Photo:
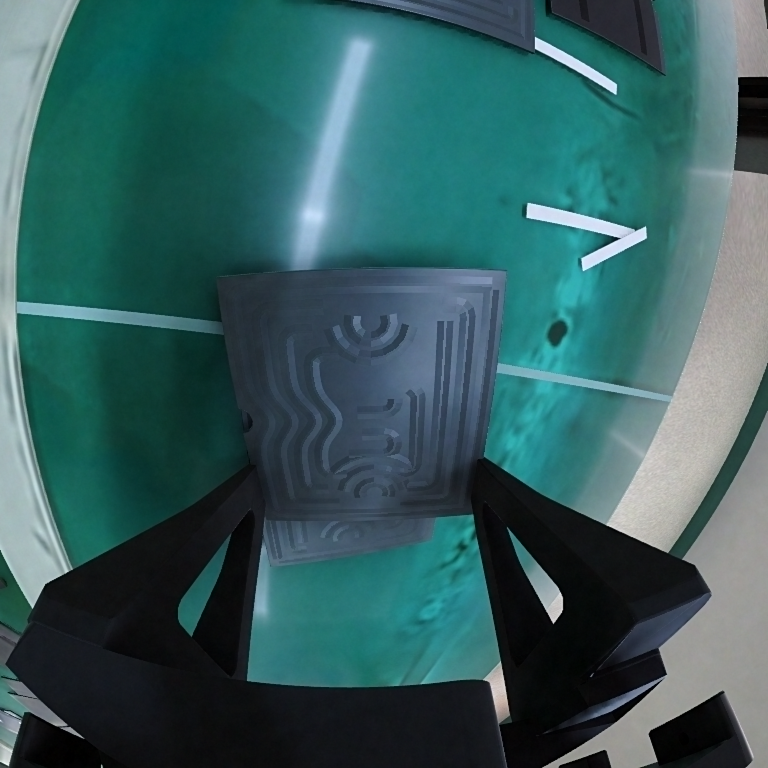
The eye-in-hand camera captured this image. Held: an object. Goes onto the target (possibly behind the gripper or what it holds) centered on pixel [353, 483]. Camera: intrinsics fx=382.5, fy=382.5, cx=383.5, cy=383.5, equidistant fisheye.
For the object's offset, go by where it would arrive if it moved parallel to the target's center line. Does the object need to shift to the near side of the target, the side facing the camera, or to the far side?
far
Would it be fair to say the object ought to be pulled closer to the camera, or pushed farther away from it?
pushed
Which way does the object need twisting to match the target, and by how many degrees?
Clockwise, 3°
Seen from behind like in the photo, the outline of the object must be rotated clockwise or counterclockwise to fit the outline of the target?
clockwise
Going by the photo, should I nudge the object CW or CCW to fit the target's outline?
Nudge it 3° CW.
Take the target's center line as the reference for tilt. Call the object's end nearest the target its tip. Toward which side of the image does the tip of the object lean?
Right
